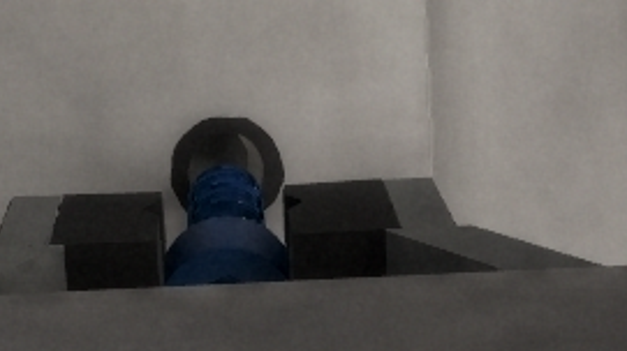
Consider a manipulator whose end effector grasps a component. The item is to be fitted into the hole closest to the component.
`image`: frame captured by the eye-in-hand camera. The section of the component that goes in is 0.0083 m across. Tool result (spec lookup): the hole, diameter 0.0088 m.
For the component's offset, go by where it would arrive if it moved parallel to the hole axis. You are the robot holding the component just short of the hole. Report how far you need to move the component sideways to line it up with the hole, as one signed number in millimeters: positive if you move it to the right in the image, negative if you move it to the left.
+1 mm

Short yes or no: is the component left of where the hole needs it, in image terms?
Yes

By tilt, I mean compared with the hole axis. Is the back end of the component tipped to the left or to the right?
left

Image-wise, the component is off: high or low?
Low

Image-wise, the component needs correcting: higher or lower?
Higher

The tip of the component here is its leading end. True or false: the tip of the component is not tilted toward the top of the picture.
False

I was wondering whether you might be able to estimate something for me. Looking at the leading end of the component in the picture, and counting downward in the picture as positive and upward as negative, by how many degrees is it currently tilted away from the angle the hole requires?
-13°
